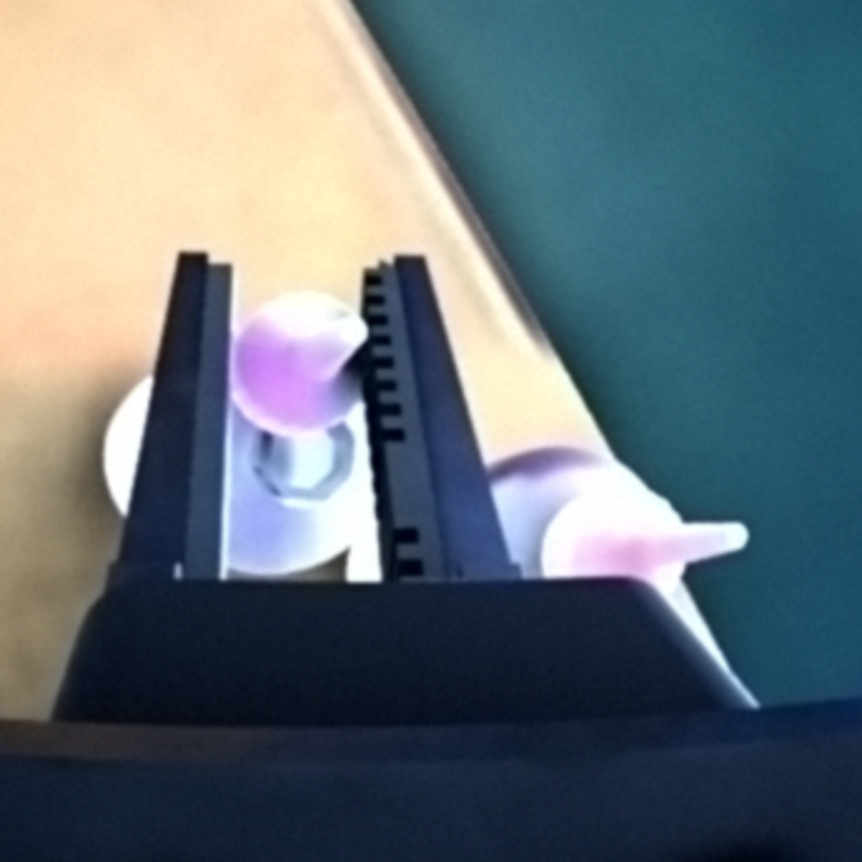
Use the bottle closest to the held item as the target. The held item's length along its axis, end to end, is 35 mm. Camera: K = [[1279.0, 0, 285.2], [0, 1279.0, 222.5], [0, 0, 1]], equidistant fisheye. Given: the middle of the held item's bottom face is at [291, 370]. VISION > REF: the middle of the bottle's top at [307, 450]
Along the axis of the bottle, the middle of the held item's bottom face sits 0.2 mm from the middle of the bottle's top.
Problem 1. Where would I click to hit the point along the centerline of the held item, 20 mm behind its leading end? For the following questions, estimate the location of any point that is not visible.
[320, 349]

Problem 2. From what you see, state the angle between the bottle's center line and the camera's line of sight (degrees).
11

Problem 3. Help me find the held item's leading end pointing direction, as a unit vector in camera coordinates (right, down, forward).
[-0.16, 0.23, 0.96]

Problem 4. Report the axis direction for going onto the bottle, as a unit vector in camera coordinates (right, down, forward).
[-0.17, 0.21, 0.96]

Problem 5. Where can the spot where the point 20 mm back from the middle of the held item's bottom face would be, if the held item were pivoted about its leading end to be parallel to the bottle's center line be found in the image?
[323, 352]

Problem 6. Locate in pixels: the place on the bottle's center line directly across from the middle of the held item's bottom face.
[308, 450]

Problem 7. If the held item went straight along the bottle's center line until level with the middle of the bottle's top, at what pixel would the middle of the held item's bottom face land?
[291, 370]

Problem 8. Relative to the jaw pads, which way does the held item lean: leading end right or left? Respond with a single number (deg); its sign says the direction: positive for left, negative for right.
8

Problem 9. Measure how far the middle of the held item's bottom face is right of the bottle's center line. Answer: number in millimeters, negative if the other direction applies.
-2

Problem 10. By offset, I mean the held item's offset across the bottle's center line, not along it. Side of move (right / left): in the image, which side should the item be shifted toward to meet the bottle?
Right

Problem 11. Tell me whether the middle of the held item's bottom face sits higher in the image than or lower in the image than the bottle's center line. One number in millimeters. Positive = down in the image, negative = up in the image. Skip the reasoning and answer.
-10

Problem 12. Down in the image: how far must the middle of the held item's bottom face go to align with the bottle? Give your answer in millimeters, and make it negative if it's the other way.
10

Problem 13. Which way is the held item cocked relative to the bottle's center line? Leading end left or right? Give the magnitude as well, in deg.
1° right
